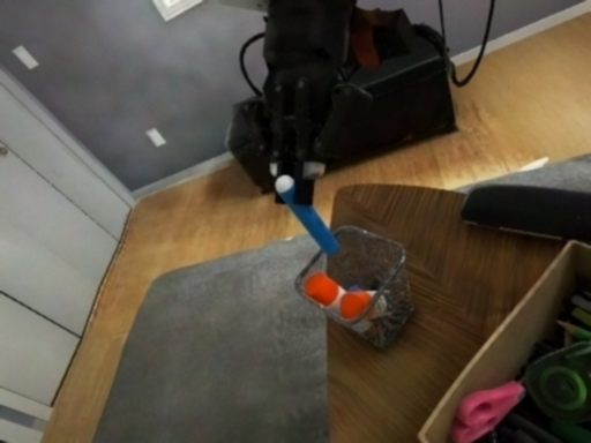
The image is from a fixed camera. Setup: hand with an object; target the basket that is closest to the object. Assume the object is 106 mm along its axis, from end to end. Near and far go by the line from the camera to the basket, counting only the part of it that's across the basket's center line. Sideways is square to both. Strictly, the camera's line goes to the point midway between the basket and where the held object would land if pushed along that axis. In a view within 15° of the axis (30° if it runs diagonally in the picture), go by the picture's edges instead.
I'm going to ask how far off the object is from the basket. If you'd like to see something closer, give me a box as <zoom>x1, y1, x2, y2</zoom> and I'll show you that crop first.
<zoom>240, 160, 460, 380</zoom>
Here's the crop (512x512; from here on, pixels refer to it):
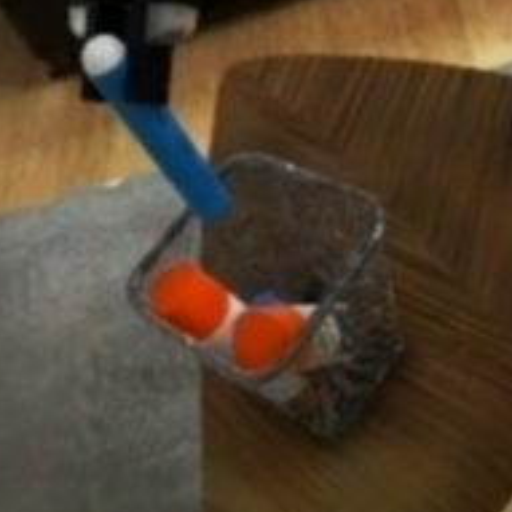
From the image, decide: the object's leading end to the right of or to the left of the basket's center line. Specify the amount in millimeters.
0 mm
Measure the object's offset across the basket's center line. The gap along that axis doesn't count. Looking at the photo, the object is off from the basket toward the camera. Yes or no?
No
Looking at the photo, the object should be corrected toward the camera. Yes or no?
Yes
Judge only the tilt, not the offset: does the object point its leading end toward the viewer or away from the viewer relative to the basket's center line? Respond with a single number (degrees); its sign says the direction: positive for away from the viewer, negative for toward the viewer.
0
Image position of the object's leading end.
[212, 205]
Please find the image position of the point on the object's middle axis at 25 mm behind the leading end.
[188, 172]
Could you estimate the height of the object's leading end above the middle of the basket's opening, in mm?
20
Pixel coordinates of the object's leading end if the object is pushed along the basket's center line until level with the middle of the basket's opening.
[230, 231]
